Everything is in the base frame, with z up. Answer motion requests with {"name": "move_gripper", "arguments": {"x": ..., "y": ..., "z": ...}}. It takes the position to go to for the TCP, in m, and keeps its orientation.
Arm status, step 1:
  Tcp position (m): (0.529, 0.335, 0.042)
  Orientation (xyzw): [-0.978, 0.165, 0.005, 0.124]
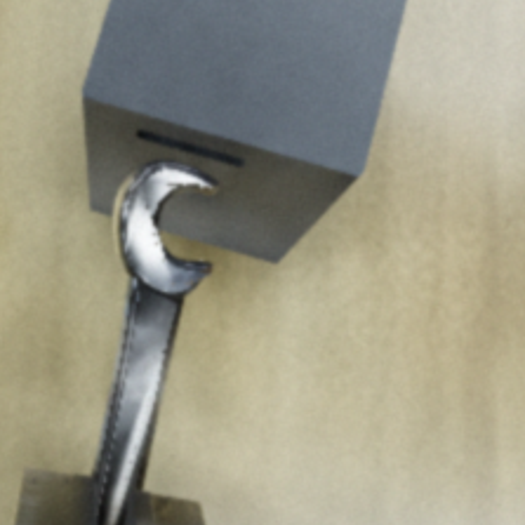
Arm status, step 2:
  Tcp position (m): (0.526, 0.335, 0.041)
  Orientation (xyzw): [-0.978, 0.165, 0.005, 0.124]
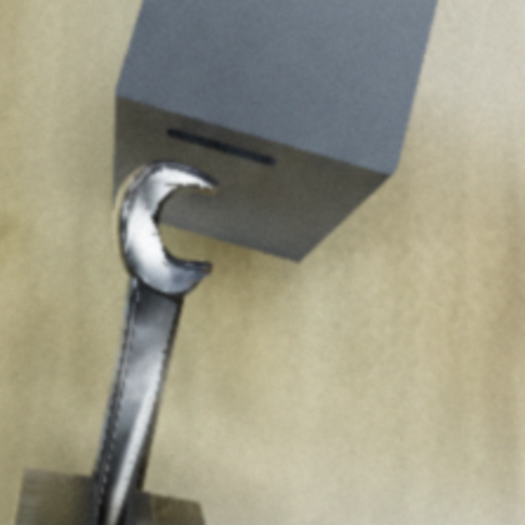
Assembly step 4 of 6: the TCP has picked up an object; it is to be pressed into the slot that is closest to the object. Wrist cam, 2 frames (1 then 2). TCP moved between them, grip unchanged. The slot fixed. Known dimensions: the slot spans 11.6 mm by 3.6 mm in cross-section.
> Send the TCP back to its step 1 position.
{"name": "move_gripper", "arguments": {"x": 0.529, "y": 0.335, "z": 0.042}}
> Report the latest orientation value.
[-0.978, 0.165, 0.005, 0.124]
